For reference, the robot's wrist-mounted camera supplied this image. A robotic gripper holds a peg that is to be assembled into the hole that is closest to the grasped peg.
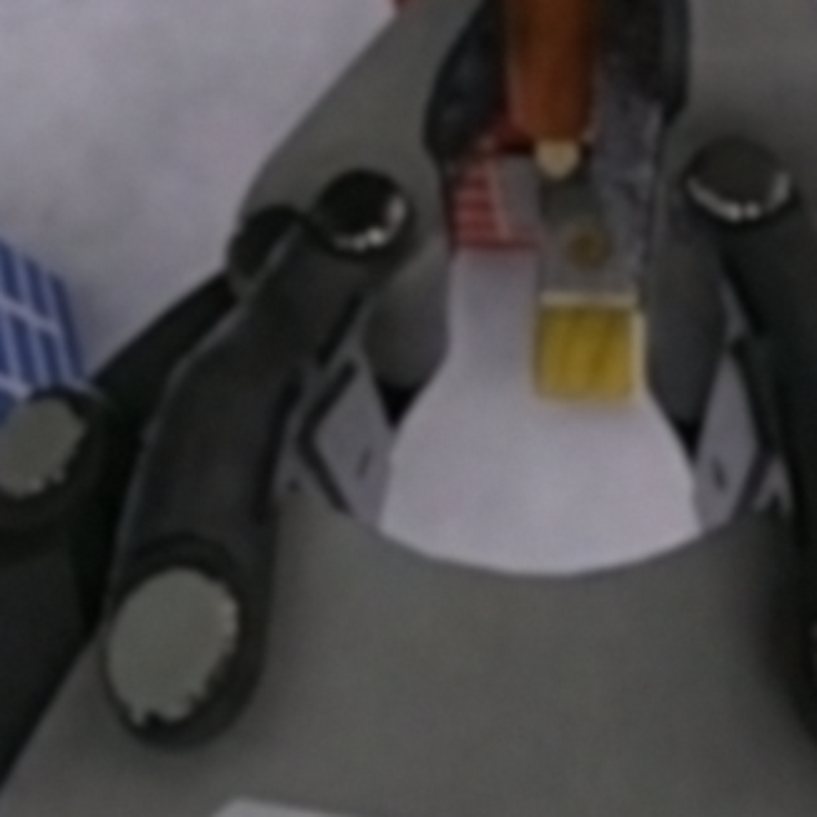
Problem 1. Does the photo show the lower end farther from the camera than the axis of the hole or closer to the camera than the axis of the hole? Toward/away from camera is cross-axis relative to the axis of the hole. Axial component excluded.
Farther

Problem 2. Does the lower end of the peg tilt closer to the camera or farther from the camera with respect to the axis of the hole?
Closer

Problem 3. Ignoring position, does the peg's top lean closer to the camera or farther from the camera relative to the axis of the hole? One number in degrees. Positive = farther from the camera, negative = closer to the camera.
11.5

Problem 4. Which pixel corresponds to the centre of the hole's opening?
[586, 243]

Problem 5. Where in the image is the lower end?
[557, 167]

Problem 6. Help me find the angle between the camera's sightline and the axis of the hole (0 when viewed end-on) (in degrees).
18.2

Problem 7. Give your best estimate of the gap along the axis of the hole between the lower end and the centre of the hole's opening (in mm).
20

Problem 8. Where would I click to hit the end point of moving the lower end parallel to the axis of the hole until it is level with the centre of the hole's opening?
[559, 209]

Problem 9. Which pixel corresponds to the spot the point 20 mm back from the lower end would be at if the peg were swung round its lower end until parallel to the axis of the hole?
[554, 114]

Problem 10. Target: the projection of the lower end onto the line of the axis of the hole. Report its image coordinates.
[586, 203]

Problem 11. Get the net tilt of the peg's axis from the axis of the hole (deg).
11.5
